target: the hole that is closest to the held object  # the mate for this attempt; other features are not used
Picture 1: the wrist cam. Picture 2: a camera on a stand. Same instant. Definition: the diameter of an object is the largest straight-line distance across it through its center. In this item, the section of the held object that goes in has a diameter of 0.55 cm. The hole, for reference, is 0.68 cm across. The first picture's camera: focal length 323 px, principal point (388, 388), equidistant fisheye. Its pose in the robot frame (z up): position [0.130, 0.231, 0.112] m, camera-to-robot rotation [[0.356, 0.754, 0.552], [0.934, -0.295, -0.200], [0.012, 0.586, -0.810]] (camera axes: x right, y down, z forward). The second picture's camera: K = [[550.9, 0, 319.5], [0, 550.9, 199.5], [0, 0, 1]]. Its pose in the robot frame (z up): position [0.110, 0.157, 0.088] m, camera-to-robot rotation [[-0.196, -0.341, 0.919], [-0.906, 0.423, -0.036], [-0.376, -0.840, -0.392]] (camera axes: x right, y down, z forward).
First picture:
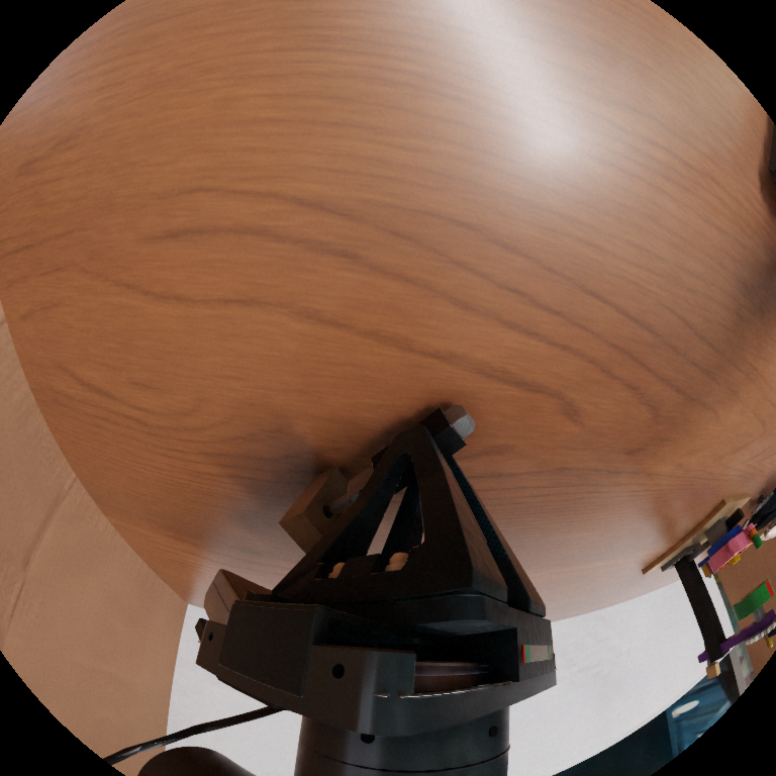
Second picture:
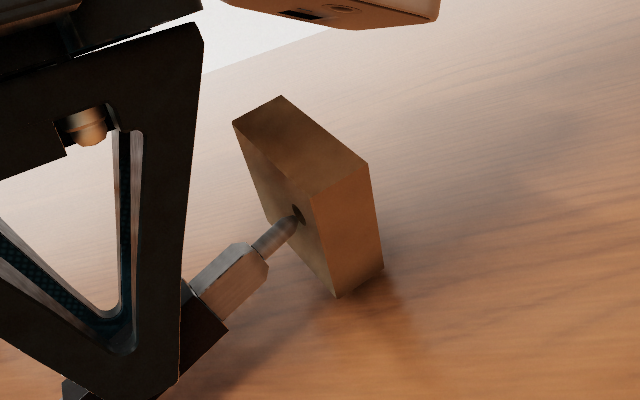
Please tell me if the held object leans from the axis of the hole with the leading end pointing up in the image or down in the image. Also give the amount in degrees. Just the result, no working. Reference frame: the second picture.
up, 11°

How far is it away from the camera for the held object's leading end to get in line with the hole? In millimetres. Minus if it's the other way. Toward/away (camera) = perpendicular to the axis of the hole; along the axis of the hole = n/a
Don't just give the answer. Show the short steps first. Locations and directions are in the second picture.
The second picture: leading end at (296, 217), hole at (299, 215)
The first picture: leading end at (330, 510), hole at (327, 511)
Let g be the gap along the axis, d the offset away from the second picture's camera, and s the offset downward in the second picture
s ≈ 0.3 mm
In the second picture it looks 0.9 mm out along the axis: 0.97 g + 0.24 d = 0.9
In the first picture it looks 1.5 mm out along the axis: 0.77 g + 0.61 d + 0.2 s = 1.5
Solving: g = 0.5 mm, d = 1.7 mm
Answer: -1.7

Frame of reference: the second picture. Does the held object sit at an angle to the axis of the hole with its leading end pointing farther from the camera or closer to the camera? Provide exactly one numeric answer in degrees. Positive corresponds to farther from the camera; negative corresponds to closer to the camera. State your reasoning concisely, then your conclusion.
If it were straight, the held object would be seen about 76° from end-on
It's seen about 81° from end-on
Its back end leans 81 - 76 = 5° farther from the camera, so its leading end points closer to the camera
Answer: -5
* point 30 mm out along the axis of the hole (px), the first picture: (378, 490)
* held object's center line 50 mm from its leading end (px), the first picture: (415, 453)
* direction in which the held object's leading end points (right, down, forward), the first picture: [-0.77, 0.61, 0.18]
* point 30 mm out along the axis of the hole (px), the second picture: (198, 276)
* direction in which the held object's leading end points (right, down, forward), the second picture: [0.72, -0.66, 0.21]
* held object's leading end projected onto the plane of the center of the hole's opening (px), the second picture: (298, 216)
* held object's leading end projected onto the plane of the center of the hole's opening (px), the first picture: (330, 511)

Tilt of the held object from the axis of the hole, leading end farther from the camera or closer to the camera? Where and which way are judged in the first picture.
closer

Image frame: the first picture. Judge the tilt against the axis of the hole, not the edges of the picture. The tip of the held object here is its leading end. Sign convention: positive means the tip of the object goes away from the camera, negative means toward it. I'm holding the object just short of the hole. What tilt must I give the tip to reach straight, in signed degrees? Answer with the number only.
7

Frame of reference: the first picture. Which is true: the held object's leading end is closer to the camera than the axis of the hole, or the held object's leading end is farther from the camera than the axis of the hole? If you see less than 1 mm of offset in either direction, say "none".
farther
